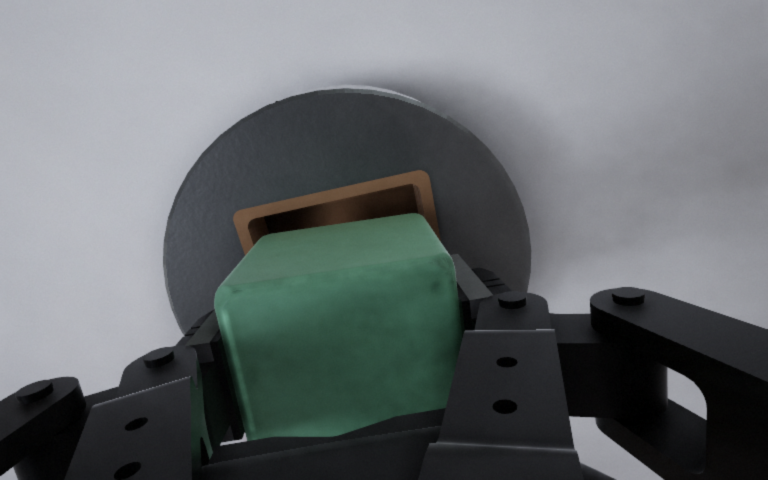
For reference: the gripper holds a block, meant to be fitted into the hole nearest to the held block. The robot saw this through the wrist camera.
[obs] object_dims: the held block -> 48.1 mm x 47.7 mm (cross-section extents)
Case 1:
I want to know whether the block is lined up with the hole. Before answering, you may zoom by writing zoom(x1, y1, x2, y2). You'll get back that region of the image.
zoom(210, 50, 610, 450)
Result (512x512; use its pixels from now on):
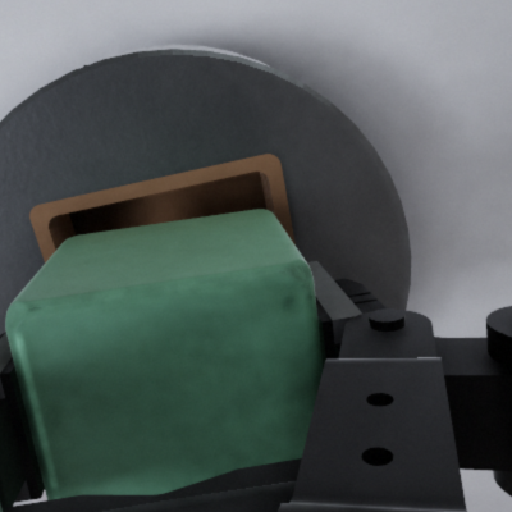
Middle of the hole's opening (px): [182, 294]
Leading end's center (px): [184, 318]
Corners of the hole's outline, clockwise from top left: [45, 218], [266, 169], [303, 362], [107, 405]
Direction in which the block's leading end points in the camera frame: [-0.05, -0.24, 0.97]
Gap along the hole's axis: 6 mm
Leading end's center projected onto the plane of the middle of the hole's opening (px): [183, 307]
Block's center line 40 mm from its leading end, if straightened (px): [185, 424]
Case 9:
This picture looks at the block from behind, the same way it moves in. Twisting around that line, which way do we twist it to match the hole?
Counterclockwise.
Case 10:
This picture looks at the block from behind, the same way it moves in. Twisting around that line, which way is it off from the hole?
Clockwise.
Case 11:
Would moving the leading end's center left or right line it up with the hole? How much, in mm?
0 mm
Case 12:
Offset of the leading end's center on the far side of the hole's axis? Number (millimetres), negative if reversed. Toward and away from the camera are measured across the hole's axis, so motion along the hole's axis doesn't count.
3
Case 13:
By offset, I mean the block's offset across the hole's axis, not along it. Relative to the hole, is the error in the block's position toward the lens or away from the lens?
Away from the lens
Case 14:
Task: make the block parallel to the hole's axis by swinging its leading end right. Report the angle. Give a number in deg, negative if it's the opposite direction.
-1
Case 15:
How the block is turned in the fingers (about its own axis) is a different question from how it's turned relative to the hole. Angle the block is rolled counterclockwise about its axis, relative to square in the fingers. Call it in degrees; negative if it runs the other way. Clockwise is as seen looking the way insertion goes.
0
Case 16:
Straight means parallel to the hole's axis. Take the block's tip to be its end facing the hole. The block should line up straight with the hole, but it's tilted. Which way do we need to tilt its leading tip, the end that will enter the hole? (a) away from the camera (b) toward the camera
b
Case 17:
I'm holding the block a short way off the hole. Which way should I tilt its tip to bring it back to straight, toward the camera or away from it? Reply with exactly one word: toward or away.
toward
